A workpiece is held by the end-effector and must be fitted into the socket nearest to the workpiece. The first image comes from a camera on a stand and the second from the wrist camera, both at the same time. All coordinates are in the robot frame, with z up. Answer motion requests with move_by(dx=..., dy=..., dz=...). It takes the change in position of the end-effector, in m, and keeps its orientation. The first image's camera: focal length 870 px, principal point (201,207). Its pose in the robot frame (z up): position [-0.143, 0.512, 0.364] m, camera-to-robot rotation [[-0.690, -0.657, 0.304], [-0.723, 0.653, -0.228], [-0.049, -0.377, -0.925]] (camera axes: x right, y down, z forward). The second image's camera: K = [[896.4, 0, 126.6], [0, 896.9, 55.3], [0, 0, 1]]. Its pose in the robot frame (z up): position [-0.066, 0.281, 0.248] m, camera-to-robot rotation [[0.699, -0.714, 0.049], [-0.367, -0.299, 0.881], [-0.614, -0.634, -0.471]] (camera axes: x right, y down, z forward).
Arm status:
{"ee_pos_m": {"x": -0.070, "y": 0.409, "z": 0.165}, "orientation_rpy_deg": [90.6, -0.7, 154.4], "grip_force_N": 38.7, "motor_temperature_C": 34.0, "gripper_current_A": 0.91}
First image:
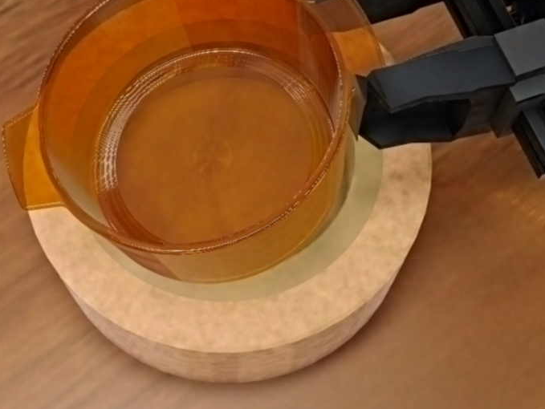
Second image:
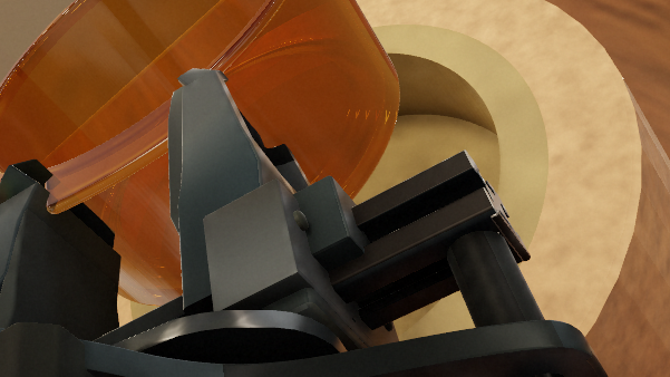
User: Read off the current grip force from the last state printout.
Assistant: 38.7 N
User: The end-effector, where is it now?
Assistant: {"x": -0.070, "y": 0.409, "z": 0.165}
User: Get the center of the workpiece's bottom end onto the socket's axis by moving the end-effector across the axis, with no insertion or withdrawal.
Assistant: move_by(dx=0.005, dy=-0.009, dz=0.000)
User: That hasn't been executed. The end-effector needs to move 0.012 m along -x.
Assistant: move_by(dx=-0.012, dy=0.000, dz=0.000)
